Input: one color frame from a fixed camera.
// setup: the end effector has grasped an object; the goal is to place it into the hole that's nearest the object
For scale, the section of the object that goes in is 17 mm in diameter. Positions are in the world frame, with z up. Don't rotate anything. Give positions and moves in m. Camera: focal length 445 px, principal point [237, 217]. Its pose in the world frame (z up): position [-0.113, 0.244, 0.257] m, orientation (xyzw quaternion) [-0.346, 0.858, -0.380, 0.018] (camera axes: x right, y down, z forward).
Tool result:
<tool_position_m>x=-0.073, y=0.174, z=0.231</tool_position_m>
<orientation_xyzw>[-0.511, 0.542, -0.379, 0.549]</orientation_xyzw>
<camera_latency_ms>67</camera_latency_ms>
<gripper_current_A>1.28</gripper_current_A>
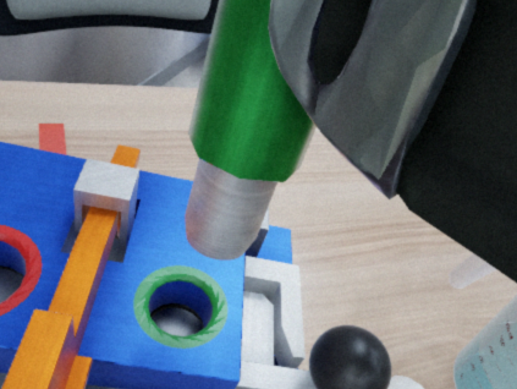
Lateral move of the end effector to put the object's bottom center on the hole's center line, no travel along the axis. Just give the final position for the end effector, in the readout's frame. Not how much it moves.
x=-0.069, y=0.175, z=0.231
